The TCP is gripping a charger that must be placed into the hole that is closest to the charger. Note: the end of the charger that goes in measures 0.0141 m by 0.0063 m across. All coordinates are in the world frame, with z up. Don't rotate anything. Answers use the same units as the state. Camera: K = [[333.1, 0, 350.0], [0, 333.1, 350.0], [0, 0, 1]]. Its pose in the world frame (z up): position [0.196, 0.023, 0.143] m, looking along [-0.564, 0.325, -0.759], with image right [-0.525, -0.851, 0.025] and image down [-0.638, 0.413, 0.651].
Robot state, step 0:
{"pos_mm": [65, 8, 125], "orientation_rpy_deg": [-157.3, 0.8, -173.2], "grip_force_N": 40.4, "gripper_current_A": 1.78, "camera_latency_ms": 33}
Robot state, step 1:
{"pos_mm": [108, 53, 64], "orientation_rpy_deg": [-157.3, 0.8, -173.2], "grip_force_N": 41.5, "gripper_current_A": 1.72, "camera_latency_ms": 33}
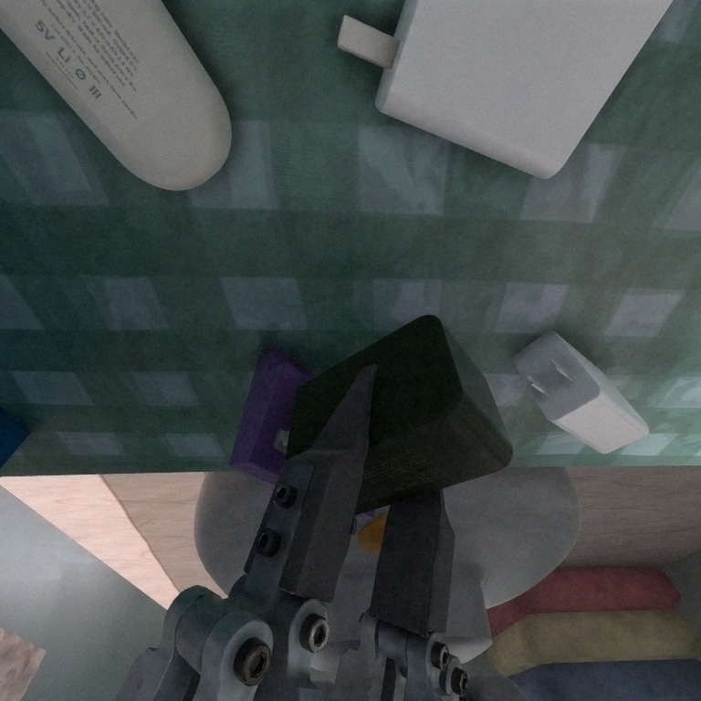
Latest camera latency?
33 ms

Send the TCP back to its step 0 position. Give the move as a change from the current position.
[-43, -45, 61]

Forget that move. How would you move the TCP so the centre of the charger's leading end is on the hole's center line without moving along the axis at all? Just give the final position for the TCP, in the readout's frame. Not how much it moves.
[107, 52, 63]
